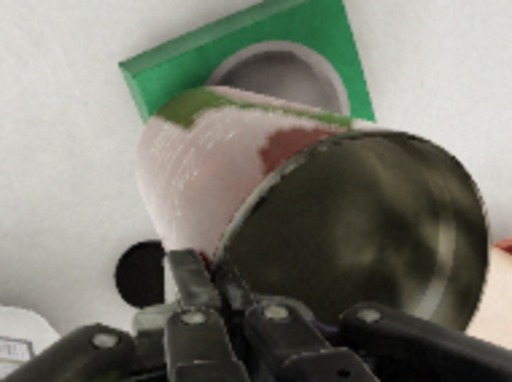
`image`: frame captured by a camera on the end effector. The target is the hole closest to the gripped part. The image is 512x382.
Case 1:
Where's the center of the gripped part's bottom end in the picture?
(209, 160)

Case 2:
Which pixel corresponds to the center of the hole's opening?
(274, 127)

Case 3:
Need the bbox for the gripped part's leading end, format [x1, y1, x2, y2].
[135, 85, 278, 232]

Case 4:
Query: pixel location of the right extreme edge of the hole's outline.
(341, 128)

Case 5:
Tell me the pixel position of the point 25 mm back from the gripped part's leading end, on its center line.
(226, 175)

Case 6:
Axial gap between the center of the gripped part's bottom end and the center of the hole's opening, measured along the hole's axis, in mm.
Can't tell exactly from this far: about 0 to 14 mm. A closer look would help.

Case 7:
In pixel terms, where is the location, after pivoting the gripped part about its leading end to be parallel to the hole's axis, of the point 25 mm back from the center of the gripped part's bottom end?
(227, 178)

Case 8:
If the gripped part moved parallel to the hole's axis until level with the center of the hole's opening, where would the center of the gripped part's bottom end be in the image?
(207, 158)

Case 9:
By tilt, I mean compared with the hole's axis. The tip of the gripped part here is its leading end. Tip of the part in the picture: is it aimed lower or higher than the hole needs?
lower

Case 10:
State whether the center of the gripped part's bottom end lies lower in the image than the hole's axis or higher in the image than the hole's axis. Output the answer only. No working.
Lower

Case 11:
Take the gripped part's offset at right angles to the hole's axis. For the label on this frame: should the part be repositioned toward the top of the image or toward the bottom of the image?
Top
